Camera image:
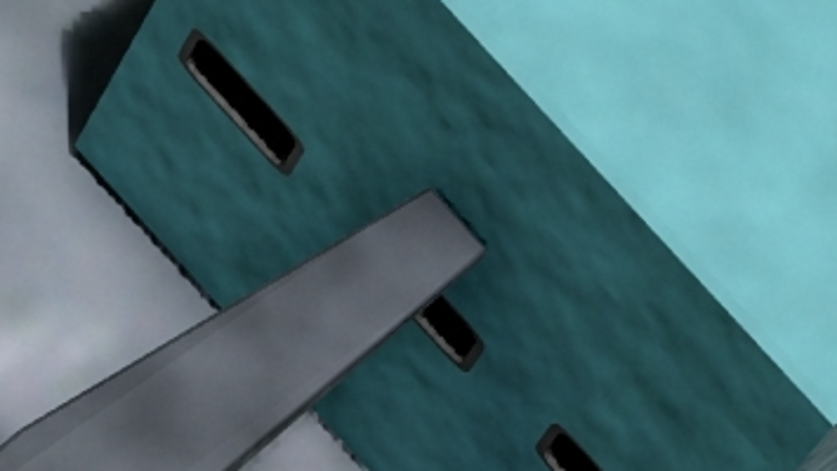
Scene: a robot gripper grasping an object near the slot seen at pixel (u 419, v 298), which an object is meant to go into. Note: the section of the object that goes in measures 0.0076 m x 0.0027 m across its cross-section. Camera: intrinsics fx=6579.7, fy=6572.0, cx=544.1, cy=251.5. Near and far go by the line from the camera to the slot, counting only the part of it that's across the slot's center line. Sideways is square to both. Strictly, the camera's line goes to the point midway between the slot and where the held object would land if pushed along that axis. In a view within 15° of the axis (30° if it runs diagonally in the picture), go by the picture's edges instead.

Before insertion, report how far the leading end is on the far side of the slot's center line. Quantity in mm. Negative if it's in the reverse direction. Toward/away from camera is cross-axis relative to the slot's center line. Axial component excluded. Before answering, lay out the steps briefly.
Leading end at (458,220), slot at (419,298)
Gap along the axis ≈ 0.2 mm
Pushed straight in, it lands at (460,218)
Its miss has a component of 80.5 px towards the camera
Scale that way ≈ 9.71 px/mm
Offset = 80.5 / 9.71 = 8.3 mm
=> -8.3
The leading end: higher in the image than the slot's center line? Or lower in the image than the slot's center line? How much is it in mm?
Higher, 2.3 mm
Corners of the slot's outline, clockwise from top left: (380,230), (478,338), (459,366), (361,259)
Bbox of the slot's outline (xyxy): [361, 230, 478, 366]
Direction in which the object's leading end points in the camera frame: [0.68, -0.50, 0.53]
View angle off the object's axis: 58°
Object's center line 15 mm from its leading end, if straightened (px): (271,357)
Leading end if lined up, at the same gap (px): (417,300)
